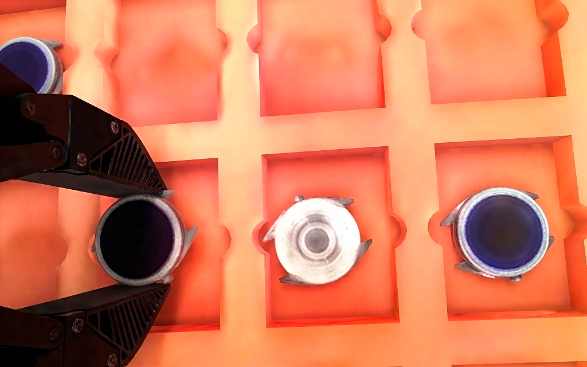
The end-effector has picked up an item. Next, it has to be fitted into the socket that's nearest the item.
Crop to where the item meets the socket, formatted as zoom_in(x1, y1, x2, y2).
zoom_in(0, 47, 320, 367)
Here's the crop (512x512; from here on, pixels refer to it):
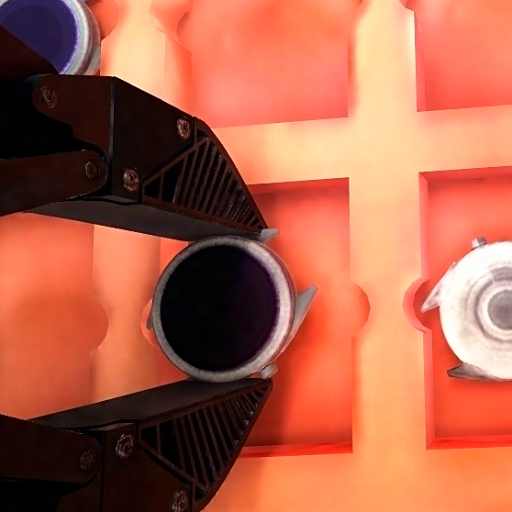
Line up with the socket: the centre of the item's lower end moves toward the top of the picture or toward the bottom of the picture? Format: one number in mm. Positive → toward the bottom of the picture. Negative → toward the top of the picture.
3
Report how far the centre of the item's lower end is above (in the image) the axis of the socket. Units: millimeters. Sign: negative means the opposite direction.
3
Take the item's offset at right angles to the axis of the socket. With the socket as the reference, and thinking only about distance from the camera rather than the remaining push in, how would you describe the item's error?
Further from the camera than the target
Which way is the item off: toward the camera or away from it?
Away from the camera, 5 mm.
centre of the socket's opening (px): (254, 317)
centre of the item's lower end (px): (235, 307)
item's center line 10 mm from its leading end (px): (219, 307)
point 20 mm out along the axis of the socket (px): (221, 320)
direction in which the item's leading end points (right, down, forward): [0.09, 0.13, 0.99]
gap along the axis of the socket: 2 mm
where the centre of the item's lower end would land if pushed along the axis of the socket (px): (237, 307)
